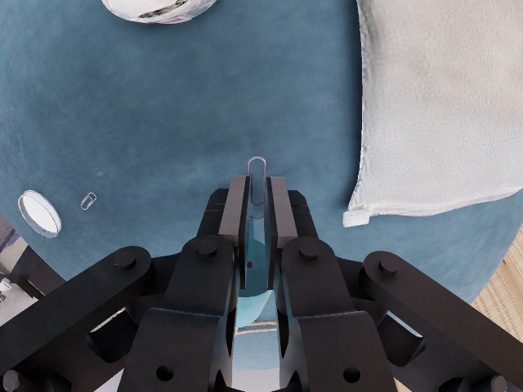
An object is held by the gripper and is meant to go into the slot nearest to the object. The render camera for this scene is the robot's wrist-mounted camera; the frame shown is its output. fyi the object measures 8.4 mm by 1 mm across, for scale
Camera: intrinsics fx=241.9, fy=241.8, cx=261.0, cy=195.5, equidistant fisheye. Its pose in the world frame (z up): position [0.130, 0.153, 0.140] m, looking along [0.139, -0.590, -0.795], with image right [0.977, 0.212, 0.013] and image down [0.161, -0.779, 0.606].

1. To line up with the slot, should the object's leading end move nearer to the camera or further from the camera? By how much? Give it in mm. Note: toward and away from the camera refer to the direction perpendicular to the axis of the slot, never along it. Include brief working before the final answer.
Leading end at (257, 219), slot at (241, 263)
Gap along the axis ≈ 25.0 mm
Pushed straight in, it lands at (247, 255)
Its miss has a component of 9.2 px further from the camera
Scale that way ≈ 1.59 px/mm
Offset = 9.2 / 1.59 = 5.8 mm
Answer: nearer, 5.8 mm

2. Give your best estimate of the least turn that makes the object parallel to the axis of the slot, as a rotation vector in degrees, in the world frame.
[7, 0, -11]

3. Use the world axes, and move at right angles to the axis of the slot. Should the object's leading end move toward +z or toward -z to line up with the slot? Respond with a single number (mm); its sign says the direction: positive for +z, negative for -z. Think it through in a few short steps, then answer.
Move to the right ≈ -1.6 mm, along [0.99, 0.00, 0.17]
Move further from the camera ≈ -5.8 mm, along [0.17, 0.00, -0.99]
z: -1.6 × 0.17 + -5.8 × -0.99 = 5.5 mm
Answer: 5.5

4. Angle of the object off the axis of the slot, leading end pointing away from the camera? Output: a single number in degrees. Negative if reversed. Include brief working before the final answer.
Leading end at (257, 219)
20 mm back along its center line: (258, 177)
If it were straight, that would be at (267, 181)
The difference has a component of 2.5 px further from the camera
At about 1.41 px/mm, that's 2.5 / 1.41 = 1.8 mm
Its rear end leans asin(1.8 / 20) = 5° that way, so its leading end points nearer to the camera
Answer: -5

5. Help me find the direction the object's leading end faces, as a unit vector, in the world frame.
[0.18, -0.98, 0.12]

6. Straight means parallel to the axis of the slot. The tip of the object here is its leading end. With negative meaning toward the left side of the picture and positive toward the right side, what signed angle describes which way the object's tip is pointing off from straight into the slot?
+12°

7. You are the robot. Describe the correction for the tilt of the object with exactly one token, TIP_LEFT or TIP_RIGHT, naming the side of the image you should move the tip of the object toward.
TIP_LEFT

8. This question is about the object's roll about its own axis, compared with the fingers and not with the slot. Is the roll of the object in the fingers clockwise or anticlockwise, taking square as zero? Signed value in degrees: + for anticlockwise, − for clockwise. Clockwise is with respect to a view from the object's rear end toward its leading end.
5

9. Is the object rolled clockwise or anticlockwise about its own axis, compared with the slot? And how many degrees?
anticlockwise, 4 deg

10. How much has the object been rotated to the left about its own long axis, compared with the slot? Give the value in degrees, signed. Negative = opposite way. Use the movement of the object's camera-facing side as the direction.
-4

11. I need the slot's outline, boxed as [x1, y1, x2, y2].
[229, 259, 252, 268]

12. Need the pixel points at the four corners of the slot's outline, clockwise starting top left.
(230, 259), (252, 262), (252, 268), (229, 265)

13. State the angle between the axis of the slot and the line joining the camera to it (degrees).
37 deg

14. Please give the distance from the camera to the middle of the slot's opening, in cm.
11.8 cm

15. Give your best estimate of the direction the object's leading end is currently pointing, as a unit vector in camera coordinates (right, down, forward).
[-0.03, 0.86, 0.50]
